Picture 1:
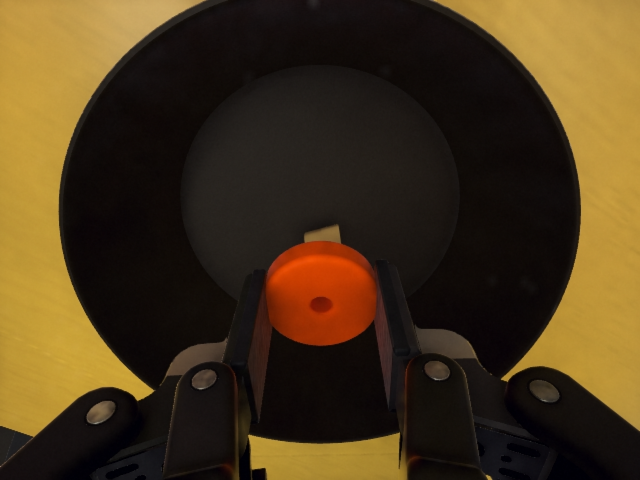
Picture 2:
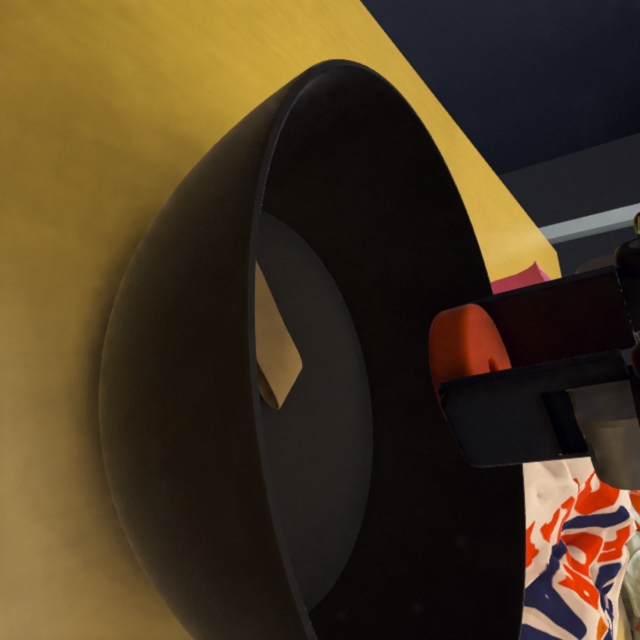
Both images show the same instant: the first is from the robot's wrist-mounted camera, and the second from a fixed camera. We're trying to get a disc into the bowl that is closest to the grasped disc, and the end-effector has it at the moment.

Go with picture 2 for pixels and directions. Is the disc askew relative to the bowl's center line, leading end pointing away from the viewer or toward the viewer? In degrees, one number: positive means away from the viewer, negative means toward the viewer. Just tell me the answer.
3
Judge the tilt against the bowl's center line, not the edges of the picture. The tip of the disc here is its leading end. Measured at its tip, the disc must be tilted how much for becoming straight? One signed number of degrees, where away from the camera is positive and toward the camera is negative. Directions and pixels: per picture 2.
-3°
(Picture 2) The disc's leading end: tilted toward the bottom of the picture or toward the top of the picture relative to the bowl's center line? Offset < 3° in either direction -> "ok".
down
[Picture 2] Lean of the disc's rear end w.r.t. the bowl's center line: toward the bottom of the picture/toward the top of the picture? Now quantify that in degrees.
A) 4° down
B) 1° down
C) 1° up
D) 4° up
D
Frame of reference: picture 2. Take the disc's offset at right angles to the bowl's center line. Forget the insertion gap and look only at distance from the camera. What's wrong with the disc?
Too close to the camera.
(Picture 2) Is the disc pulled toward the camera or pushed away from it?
pulled
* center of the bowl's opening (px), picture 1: [319, 279]
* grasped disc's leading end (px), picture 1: [320, 285]
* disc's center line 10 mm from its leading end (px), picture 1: [321, 305]
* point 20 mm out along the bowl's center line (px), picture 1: [318, 316]
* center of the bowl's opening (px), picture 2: [447, 380]
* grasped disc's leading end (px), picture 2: [457, 378]
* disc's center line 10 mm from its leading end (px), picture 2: [493, 370]
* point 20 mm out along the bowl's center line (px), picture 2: [524, 370]
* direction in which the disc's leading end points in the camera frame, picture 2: [-0.81, 0.26, 0.53]
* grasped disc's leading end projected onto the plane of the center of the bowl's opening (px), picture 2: [446, 379]
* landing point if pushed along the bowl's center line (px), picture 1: [320, 280]
